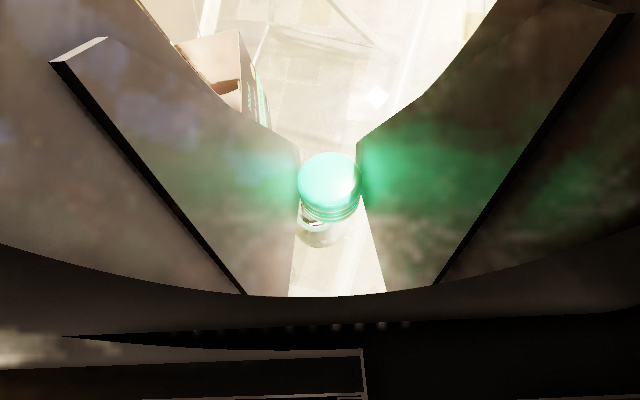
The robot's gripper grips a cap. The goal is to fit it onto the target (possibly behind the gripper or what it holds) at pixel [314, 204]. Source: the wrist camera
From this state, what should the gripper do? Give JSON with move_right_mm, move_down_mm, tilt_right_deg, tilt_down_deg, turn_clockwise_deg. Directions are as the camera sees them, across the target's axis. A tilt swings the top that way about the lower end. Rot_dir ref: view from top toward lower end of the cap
{"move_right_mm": -8.4, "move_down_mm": 0.6, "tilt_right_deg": 1, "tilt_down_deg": 16, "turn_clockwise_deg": 0}
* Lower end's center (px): (330, 196)
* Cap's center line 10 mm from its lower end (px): (329, 185)
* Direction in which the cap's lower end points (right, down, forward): [0.06, 0.44, 0.90]
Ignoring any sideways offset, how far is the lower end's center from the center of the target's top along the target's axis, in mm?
Hard to tell when looking along the axis: about 12 to 25 mm. A look from the side would settle it.
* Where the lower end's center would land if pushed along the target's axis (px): (330, 202)
